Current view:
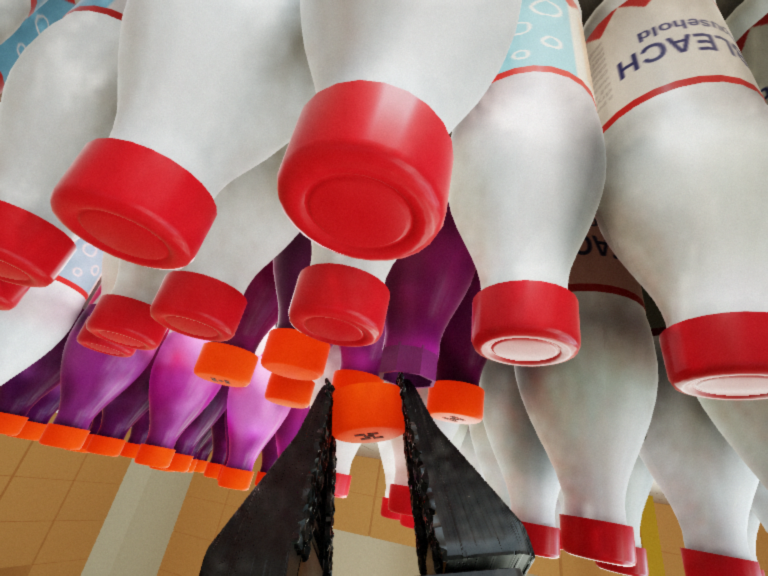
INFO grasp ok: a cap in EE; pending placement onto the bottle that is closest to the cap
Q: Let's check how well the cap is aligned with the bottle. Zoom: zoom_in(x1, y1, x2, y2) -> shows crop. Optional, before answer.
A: zoom_in(290, 300, 490, 500)
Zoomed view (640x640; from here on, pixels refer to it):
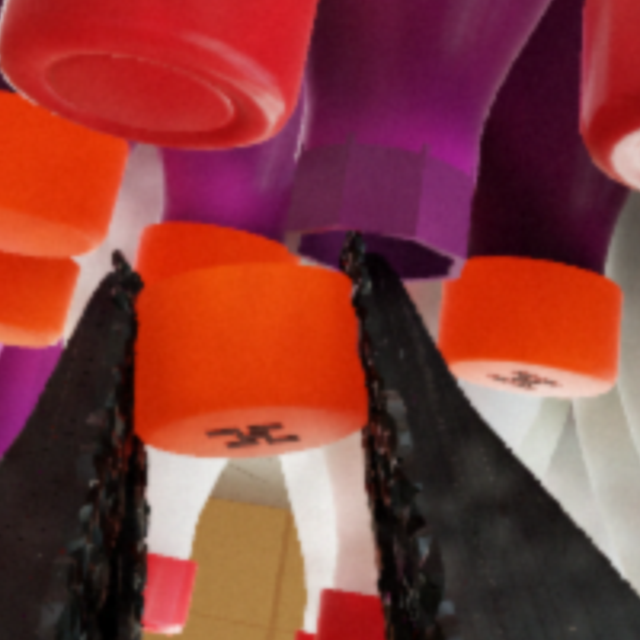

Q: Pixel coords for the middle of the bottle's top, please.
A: [373, 256]

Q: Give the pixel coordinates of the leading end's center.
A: [247, 304]

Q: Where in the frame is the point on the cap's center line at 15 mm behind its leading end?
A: [253, 427]

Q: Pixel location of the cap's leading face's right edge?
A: [364, 298]

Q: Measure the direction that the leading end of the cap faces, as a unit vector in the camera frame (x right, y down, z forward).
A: [-0.07, -0.83, 0.56]

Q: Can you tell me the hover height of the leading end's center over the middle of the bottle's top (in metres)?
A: 0.009 m

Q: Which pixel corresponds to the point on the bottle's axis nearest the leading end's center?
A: [364, 324]

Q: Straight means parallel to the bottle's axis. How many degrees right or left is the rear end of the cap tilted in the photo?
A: 13° right.

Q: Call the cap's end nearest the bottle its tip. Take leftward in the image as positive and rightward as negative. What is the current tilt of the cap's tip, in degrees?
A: 13°

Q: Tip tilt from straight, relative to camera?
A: 6° away from the camera.

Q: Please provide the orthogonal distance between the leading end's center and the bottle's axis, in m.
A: 0.015 m
